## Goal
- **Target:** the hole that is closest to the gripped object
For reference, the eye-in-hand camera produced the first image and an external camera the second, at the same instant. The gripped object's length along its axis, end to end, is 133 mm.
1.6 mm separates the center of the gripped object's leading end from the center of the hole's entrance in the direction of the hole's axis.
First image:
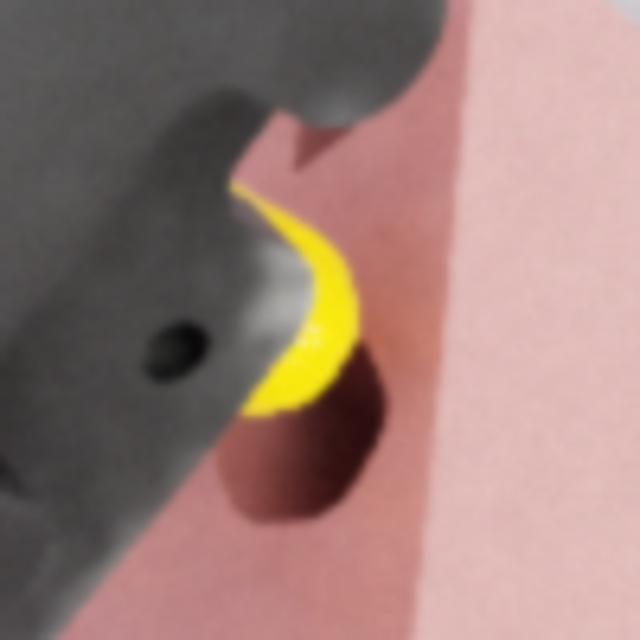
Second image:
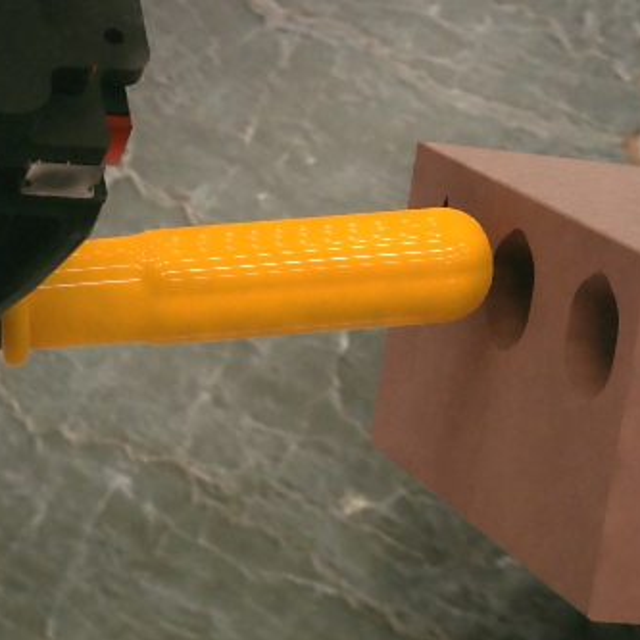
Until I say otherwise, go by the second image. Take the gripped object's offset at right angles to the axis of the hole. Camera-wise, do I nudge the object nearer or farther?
nearer
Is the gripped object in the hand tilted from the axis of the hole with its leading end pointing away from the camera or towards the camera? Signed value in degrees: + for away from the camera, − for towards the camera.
-9
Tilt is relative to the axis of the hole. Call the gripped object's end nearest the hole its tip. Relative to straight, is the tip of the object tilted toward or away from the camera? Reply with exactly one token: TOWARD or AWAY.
TOWARD
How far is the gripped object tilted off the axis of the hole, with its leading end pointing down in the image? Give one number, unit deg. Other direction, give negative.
-10
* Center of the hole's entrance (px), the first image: x=298, y=425
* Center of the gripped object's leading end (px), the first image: x=323, y=352
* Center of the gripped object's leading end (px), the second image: x=489, y=261
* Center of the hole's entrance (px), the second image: x=510, y=290
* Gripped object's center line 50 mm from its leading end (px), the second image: x=154, y=288
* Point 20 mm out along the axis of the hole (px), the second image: x=382, y=277
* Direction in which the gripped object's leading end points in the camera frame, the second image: [0.98, -0.09, 0.18]
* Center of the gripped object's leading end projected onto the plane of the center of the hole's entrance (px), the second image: x=499, y=262
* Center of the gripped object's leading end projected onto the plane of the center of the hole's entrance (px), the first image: x=335, y=357
